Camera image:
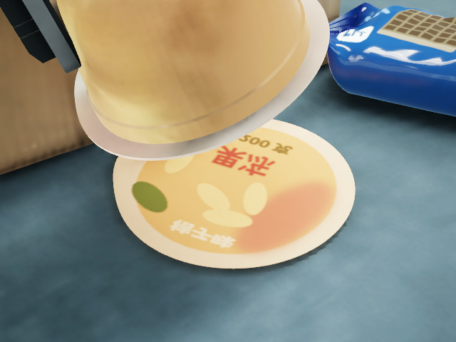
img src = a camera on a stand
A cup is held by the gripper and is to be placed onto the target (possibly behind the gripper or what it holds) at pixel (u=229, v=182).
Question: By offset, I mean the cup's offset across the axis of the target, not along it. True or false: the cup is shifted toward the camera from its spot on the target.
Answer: True

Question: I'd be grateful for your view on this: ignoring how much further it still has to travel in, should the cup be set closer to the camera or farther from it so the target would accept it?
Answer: farther

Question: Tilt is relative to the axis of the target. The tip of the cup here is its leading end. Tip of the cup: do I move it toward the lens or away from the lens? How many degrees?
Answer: Toward the lens, 5°

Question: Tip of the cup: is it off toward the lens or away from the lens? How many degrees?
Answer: Away from the lens, 5°

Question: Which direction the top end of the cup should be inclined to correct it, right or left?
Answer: It should be inclined to the right.

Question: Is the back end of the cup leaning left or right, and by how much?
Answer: Left, 18°

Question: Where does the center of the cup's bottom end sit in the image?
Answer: [193, 63]

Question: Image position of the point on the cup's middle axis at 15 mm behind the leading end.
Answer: [176, 27]

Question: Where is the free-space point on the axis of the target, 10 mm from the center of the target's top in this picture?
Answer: [228, 161]

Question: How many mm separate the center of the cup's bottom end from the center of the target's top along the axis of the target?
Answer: 53.5 mm

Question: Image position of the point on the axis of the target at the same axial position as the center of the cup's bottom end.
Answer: [225, 58]

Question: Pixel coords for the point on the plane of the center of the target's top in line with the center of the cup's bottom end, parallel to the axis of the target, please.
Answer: [201, 188]
